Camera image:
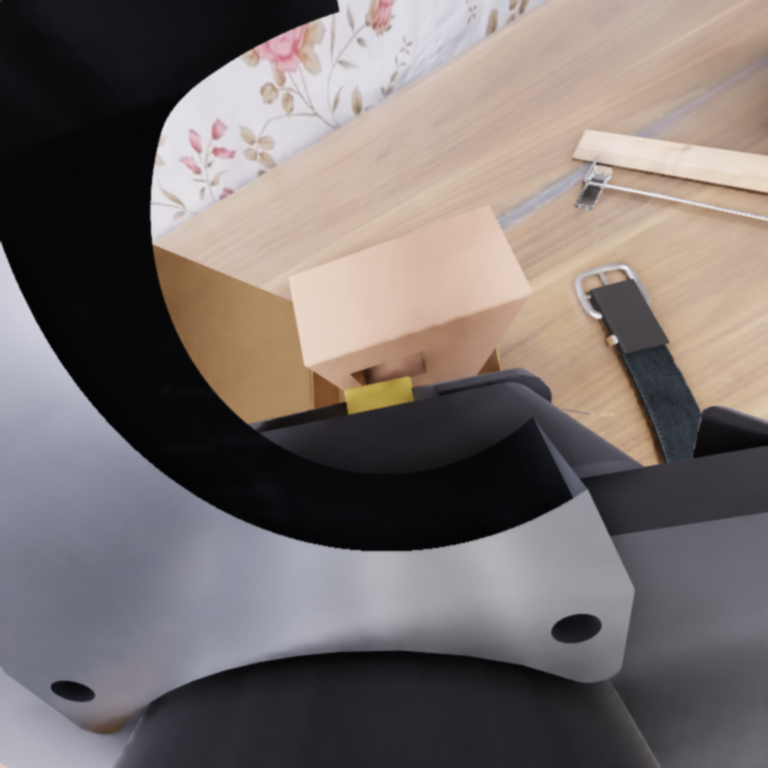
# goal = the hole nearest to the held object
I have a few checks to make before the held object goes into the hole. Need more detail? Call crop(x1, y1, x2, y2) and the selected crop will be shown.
crop(270, 290, 450, 470)
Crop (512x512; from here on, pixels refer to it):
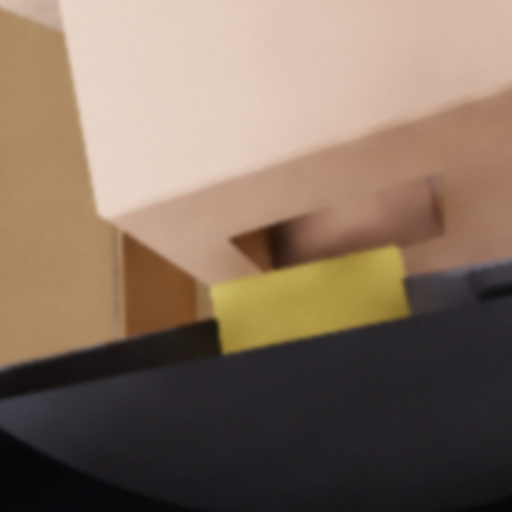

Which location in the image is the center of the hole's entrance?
[348, 236]

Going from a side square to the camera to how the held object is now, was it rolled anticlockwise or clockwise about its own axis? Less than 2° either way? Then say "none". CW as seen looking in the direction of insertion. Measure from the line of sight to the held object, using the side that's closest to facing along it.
anticlockwise

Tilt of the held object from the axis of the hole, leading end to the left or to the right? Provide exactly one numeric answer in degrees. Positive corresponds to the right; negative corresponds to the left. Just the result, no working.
4

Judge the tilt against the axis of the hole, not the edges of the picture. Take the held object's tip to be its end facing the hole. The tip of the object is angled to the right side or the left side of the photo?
It is angled to the right side.

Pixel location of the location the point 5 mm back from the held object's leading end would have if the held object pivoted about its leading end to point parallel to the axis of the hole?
[322, 308]

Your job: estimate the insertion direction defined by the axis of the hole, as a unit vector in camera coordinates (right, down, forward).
[-0.25, -0.93, 0.27]

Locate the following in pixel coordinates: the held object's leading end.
[314, 280]

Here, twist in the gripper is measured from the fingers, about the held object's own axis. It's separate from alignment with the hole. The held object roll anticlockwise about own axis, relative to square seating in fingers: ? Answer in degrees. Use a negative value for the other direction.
0

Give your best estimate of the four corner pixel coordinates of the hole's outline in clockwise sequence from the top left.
[226, 238], [442, 170], [445, 235], [278, 285]

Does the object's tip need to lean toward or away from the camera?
It needs to lean away from the camera.

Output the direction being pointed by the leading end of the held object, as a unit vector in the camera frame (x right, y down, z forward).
[-0.19, -0.96, 0.21]

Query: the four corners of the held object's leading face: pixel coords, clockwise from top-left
[208, 283], [398, 242], [400, 277], [249, 309]

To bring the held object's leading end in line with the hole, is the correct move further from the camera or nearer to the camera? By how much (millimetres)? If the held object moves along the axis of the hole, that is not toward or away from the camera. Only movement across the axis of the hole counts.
nearer, 4.4 mm

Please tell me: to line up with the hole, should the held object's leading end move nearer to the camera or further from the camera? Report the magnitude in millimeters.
nearer, 4.4 mm

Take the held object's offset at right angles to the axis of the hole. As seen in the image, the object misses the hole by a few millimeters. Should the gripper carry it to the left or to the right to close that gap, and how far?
To the right, 7.4 mm

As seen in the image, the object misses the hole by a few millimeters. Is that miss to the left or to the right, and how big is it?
To the left, 7.4 mm

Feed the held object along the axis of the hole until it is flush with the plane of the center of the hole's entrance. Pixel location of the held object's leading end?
[308, 255]
